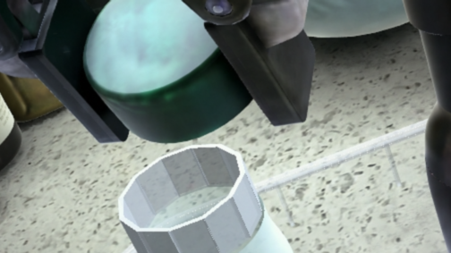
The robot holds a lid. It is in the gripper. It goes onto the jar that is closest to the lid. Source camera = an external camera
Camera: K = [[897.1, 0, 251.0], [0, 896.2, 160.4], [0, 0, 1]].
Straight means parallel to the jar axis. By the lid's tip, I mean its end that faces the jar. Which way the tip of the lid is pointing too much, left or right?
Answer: It points too much to the right.

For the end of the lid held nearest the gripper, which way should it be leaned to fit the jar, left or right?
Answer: right

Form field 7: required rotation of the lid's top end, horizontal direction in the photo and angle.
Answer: Right, 10°

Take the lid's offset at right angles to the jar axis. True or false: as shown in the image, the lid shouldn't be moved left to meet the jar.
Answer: False

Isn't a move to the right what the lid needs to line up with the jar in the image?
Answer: No

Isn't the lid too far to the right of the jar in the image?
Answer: Yes

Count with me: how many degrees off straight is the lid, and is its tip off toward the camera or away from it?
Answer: 15 degrees, away from the camera.

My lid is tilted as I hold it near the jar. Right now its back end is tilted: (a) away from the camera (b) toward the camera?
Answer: b

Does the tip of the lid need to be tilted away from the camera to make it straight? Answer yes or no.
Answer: no

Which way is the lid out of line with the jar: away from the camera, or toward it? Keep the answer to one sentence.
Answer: It is out of line toward the camera.

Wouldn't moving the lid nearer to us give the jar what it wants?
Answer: No

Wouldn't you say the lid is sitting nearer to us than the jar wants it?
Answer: Yes
